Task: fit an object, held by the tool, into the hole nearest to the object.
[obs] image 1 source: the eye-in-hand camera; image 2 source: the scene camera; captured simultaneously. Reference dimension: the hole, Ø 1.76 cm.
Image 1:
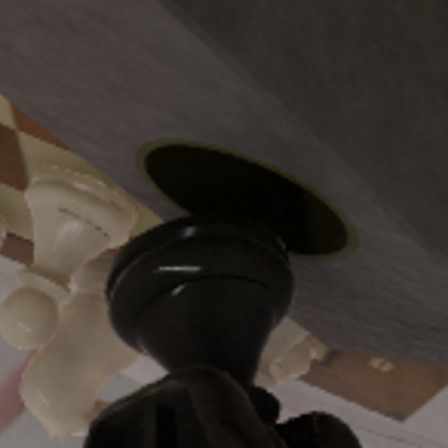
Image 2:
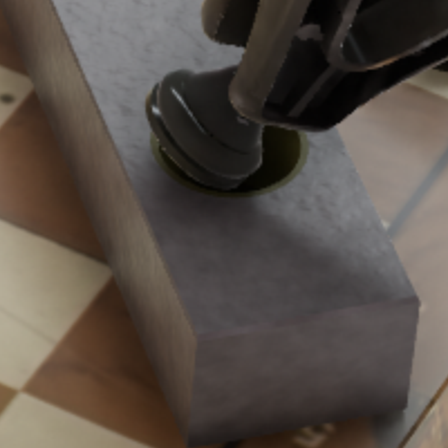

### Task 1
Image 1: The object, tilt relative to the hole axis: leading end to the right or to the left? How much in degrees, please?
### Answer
left, 29 deg
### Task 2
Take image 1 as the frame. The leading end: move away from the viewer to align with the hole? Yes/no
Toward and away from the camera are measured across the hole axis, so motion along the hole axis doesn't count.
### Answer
no
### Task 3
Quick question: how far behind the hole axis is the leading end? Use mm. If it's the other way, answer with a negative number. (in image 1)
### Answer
7
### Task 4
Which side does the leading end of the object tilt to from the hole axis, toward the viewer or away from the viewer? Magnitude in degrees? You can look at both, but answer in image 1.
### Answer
away, 25 deg
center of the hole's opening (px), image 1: (244, 202)
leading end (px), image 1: (194, 269)
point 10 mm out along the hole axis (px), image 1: (197, 312)
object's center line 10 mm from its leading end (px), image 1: (216, 368)
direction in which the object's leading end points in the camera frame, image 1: [-0.14, -0.82, 0.56]
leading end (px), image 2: (192, 139)
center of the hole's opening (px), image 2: (229, 143)
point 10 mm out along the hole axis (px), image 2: (235, 82)
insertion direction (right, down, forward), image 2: [-0.08, 0.73, 0.68]
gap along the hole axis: 5 mm
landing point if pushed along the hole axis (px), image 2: (189, 168)
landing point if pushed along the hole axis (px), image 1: (216, 219)
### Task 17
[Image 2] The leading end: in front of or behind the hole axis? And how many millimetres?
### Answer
in front, 5 mm
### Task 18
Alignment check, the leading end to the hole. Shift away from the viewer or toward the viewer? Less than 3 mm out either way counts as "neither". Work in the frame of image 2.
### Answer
away
